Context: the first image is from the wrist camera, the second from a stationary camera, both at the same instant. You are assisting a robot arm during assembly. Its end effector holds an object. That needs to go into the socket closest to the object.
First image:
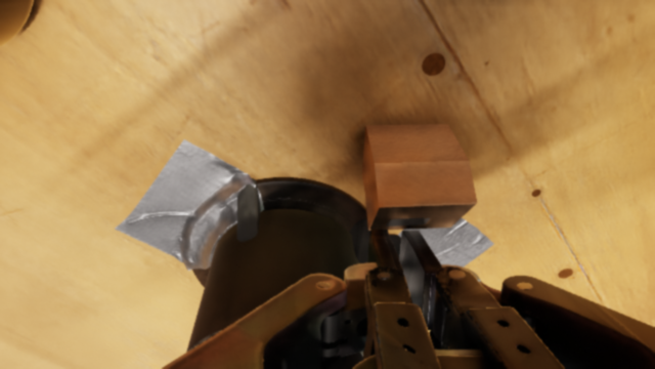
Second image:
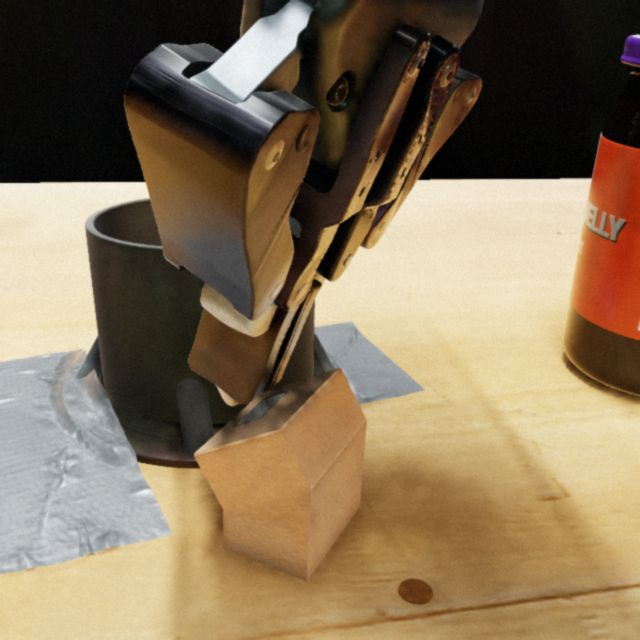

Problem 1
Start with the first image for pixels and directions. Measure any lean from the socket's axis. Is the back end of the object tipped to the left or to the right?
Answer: left

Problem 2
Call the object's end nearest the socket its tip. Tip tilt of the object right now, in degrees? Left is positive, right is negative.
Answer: -3°

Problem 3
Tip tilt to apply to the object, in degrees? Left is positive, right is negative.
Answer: +3°

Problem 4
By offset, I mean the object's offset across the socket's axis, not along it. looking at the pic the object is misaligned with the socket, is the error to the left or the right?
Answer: to the left

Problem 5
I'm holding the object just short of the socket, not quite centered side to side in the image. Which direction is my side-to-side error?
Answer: Leftward.

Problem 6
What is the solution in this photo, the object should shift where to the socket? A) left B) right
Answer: B

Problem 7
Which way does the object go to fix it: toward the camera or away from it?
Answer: Toward the camera, 9.8 mm.

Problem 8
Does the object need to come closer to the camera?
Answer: Yes.
